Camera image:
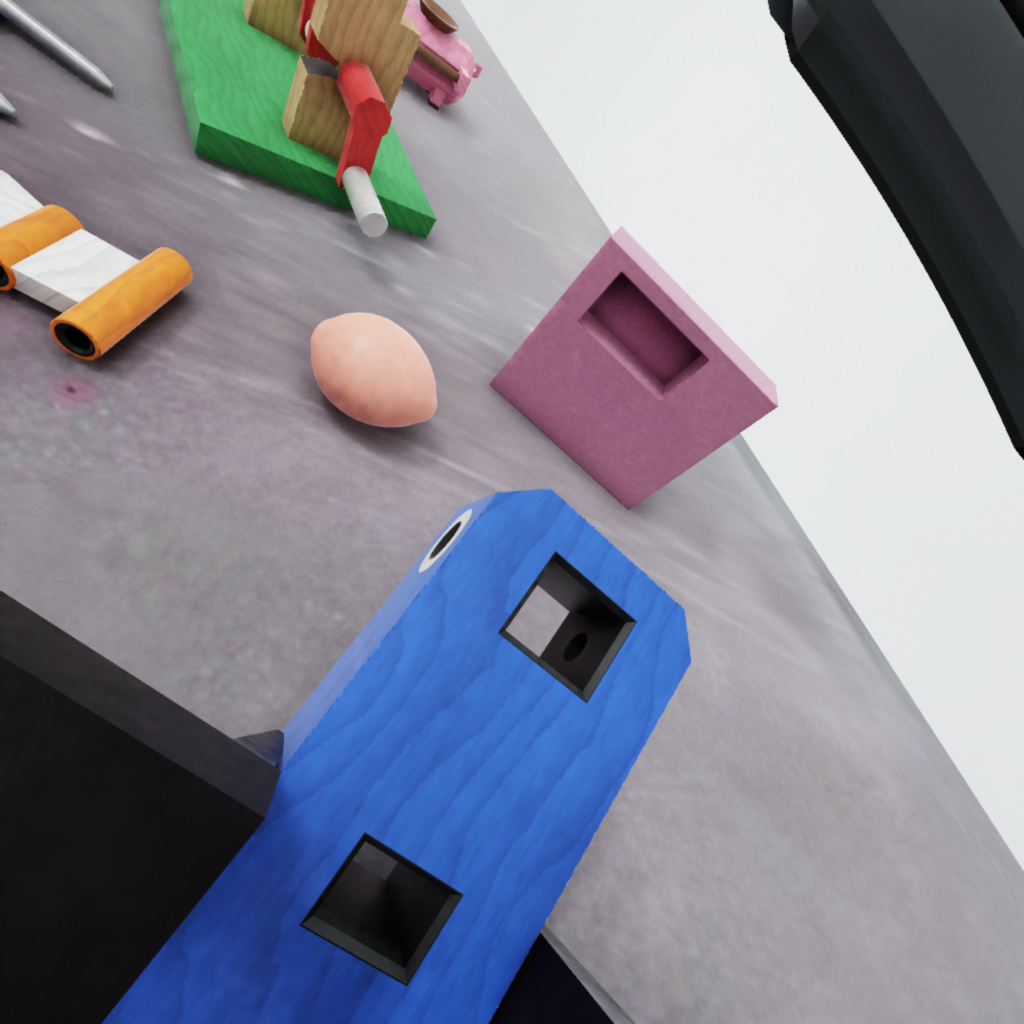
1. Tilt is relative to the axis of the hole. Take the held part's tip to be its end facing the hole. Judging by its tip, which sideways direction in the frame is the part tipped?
Right
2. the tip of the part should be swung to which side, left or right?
left
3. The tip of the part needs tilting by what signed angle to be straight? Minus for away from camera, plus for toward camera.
-29°
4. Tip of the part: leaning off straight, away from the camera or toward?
Toward
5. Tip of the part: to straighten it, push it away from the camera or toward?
Away
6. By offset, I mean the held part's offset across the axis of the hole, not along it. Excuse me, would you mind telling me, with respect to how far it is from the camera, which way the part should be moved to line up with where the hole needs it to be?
Farther from the camera
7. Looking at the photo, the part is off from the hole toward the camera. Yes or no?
Yes
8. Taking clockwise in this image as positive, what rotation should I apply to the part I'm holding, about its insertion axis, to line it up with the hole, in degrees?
-3°
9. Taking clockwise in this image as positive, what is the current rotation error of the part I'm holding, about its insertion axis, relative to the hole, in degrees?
+3°
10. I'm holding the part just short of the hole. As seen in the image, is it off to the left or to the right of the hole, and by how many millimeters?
To the right, 8.6 mm
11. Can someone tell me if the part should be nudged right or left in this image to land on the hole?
It should be nudged left.
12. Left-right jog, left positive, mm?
8.6 mm
